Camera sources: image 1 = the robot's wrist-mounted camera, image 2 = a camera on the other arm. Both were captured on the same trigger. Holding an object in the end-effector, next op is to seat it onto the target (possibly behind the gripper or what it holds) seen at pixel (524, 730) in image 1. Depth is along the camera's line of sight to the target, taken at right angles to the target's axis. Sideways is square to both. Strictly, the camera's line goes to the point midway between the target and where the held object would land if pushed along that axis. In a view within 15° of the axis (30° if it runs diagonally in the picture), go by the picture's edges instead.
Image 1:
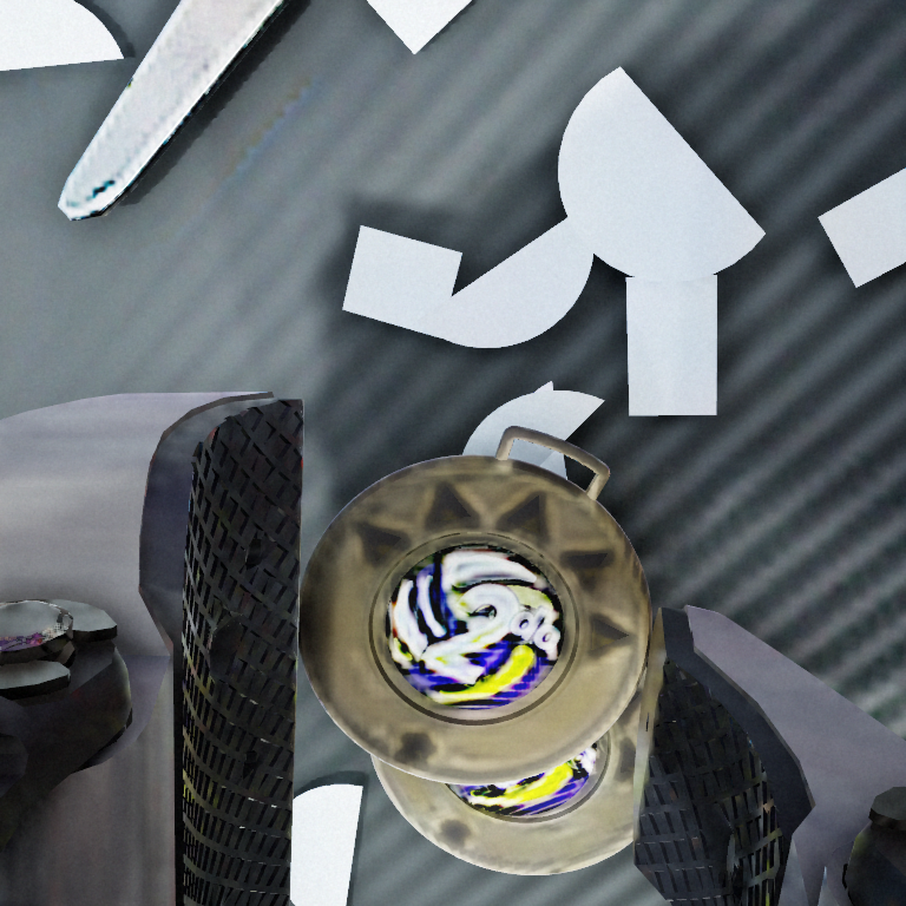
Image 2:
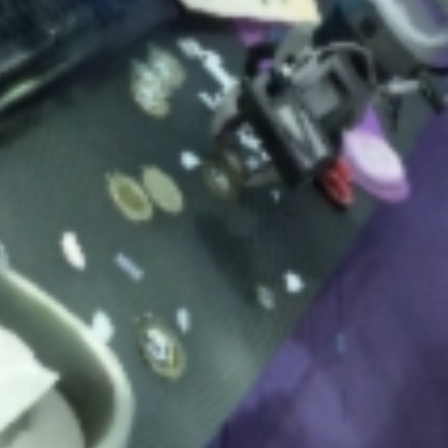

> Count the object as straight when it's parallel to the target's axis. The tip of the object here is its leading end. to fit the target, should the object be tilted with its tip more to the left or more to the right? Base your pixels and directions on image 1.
right
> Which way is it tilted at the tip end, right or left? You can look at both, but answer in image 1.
left
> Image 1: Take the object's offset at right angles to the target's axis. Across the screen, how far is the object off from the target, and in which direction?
8.1 mm to the left
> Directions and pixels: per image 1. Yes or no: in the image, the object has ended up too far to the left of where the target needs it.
Yes
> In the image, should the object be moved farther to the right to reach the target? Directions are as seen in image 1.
Yes
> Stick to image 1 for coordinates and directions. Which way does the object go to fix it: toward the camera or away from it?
Away from the camera, 17.2 mm.
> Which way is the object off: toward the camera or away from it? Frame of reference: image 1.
Toward the camera, 17.2 mm.
